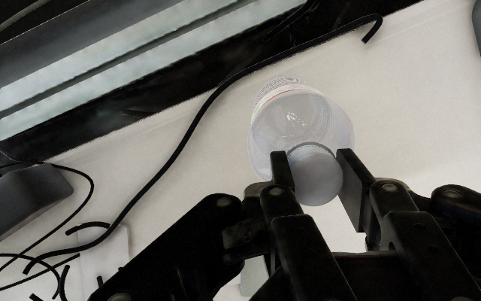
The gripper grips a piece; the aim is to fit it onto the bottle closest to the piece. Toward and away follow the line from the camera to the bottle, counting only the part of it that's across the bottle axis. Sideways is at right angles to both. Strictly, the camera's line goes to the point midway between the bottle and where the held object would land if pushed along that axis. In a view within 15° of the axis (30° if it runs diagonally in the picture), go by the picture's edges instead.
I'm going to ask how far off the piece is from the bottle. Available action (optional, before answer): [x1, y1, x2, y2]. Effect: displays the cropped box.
[260, 110, 360, 210]
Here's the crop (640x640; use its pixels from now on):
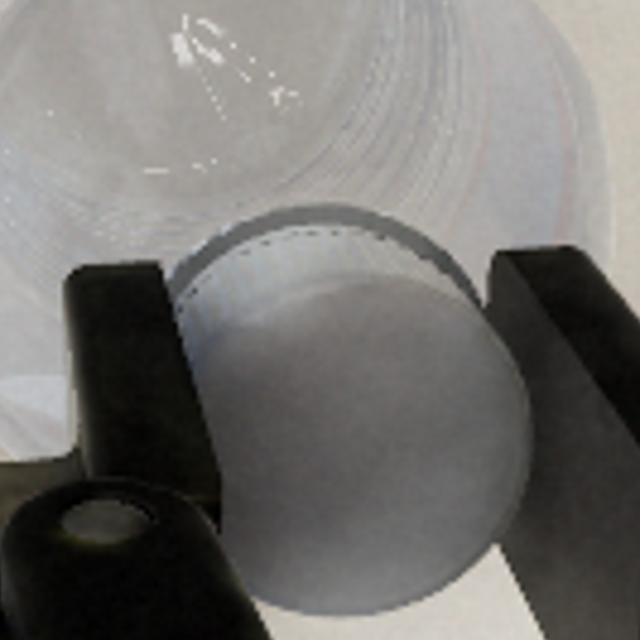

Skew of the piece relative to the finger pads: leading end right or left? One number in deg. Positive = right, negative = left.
0

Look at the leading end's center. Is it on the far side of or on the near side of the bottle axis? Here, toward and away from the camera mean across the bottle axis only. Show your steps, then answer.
Leading end at (310, 376), bottle at (305, 336)
Gap along the axis ≈ 14.6 mm
Pushed straight on, it lands at (288, 320)
Its miss has a component of 21.6 px to the near side
Scale that way ≈ 11.67 px/mm
Offset = 21.6 / 11.67 = 1.9 mm
Answer: Near side

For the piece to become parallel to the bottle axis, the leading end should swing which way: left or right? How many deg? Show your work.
Leading end at (310, 376)
10 mm back along its center line: (334, 422)
If it were straight, that would be at (328, 421)
The difference has a component of 5.1 px right
At about 14.22 px/mm, that's 5.1 / 14.22 = 0.4 mm
Its rear end leans asin(0.4 / 10) = 2° that way, so its leading end points left
Answer: Right, 2 degrees

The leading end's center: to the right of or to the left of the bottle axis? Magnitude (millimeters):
Left, 0.8 mm
